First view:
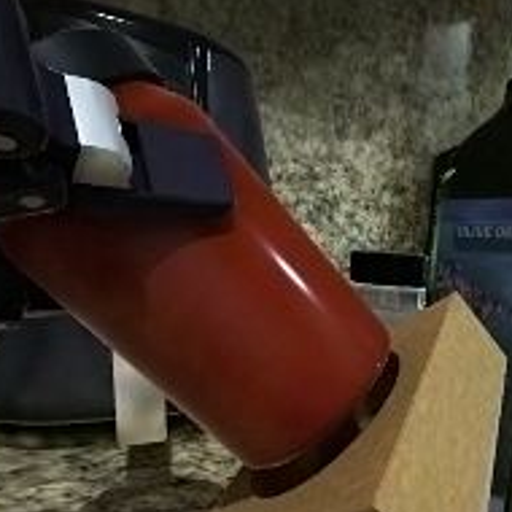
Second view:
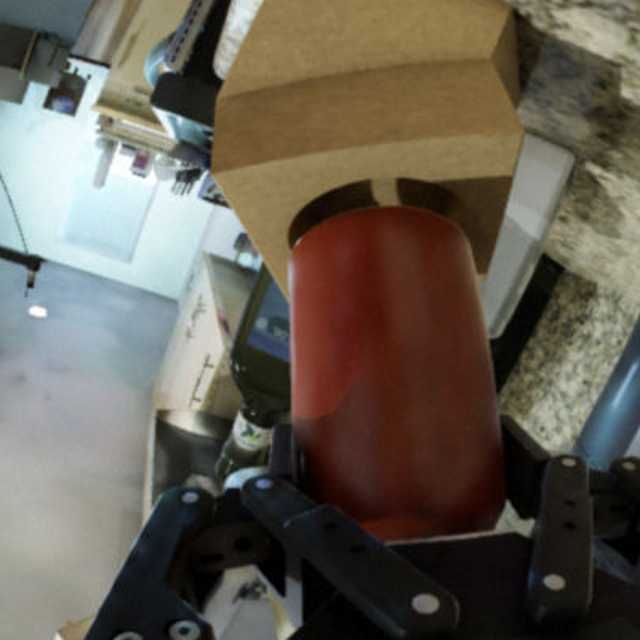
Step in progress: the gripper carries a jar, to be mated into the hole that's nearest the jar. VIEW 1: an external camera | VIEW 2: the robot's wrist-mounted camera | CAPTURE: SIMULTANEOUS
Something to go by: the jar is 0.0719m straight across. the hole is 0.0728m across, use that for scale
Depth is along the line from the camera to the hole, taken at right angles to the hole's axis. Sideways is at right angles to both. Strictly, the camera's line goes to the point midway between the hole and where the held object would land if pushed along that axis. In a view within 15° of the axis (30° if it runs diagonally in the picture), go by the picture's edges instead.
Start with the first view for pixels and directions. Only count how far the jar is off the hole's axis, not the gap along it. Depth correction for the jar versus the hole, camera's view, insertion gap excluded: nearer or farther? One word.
nearer
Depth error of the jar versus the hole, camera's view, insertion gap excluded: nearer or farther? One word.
farther
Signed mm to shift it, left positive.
4.4 mm
